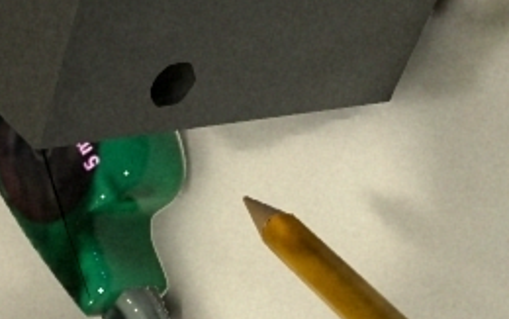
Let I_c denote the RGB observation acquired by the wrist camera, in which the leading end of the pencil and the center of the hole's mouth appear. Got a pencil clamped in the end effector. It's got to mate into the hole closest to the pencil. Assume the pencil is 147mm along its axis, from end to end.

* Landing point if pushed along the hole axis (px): x=150, y=107
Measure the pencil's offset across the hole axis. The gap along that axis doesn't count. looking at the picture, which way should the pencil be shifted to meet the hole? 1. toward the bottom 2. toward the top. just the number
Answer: 2
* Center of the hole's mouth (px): x=173, y=84
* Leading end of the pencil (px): x=244, y=198
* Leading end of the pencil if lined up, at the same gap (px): x=268, y=173
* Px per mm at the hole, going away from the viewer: 3.4
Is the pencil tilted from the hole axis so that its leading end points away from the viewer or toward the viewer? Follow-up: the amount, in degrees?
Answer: Away, 23 degrees
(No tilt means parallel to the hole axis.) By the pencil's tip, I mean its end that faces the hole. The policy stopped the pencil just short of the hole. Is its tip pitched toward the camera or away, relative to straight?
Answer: Its tip is pitched away from the camera.
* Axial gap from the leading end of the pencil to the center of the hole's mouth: 27.6 mm
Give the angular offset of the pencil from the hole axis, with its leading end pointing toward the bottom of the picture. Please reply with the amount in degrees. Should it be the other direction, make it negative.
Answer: 1
